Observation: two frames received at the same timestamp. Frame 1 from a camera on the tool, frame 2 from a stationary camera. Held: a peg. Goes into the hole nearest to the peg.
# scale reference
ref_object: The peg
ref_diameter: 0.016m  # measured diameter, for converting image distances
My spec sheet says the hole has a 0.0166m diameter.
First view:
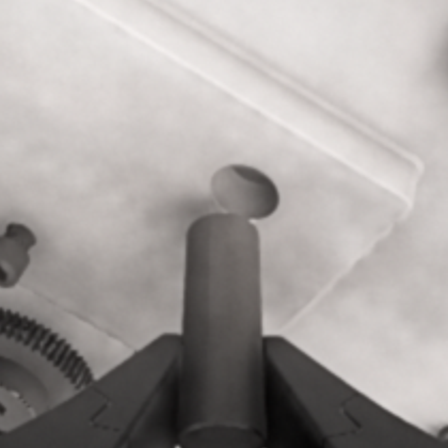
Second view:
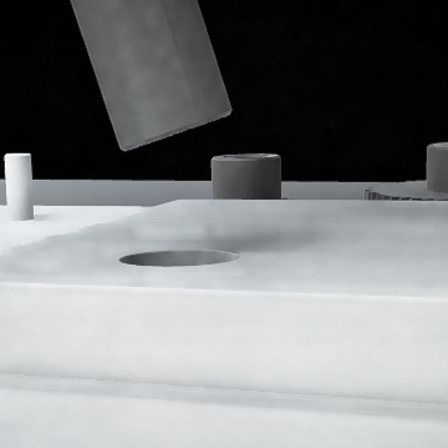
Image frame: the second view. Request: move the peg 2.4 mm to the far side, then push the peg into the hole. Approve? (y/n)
No. Swing the peg's tail end 17 degrees right and 3 degrees to the near side, pivoting on its leading end. Then make that move, and guide it straight in.
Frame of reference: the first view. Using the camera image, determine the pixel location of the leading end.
(222, 235)
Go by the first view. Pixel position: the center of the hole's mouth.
(243, 193)
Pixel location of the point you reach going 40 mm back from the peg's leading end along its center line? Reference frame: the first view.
(221, 399)
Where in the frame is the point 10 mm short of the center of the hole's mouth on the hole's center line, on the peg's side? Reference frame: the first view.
(231, 221)
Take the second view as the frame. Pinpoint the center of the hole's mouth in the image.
(179, 257)
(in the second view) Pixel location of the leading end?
(177, 133)
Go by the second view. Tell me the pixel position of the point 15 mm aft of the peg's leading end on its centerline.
(141, 25)
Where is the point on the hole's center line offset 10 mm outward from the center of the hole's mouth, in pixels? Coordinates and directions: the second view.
(177, 185)
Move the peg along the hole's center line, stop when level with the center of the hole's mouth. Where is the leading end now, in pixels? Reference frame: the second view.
(180, 259)
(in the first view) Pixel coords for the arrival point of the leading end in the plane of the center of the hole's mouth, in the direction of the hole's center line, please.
(244, 185)
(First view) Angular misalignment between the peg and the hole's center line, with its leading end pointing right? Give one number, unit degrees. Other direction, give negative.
-17
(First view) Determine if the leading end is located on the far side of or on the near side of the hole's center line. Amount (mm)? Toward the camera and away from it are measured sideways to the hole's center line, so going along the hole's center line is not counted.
near side, 2.4 mm
